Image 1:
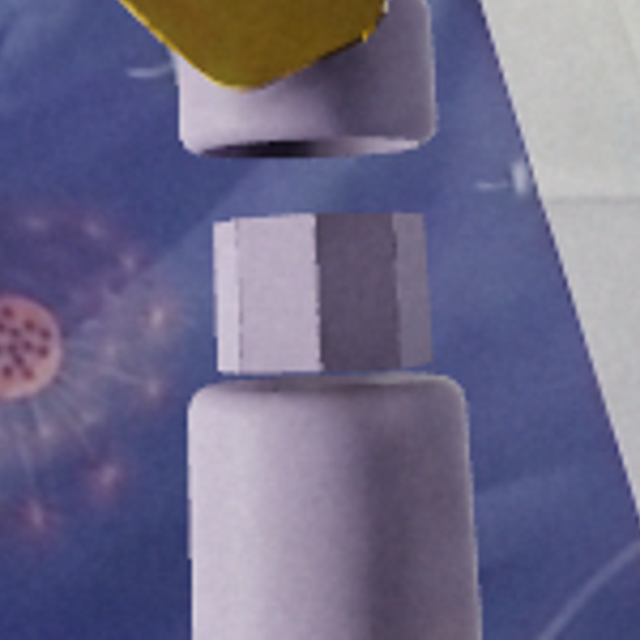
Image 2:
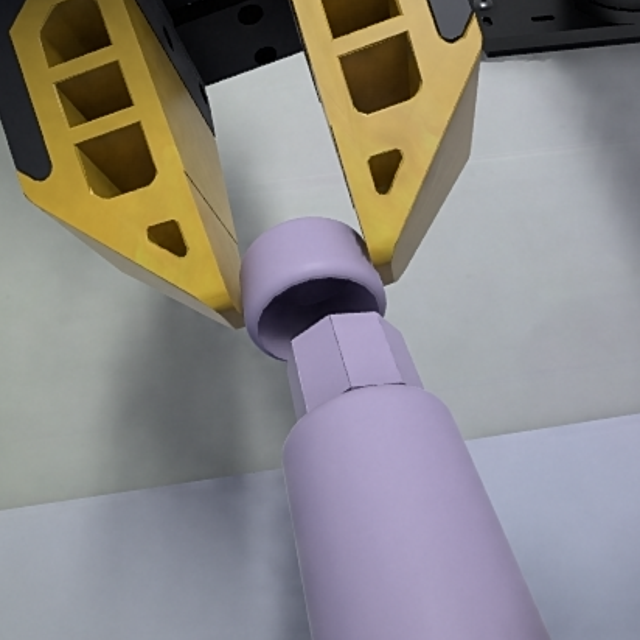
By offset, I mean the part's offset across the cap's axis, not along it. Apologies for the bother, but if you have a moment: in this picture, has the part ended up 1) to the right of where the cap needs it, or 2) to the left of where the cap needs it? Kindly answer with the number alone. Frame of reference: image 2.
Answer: 1

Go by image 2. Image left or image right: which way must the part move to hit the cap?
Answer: Image left

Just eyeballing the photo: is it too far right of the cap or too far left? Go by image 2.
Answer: It's too far right.
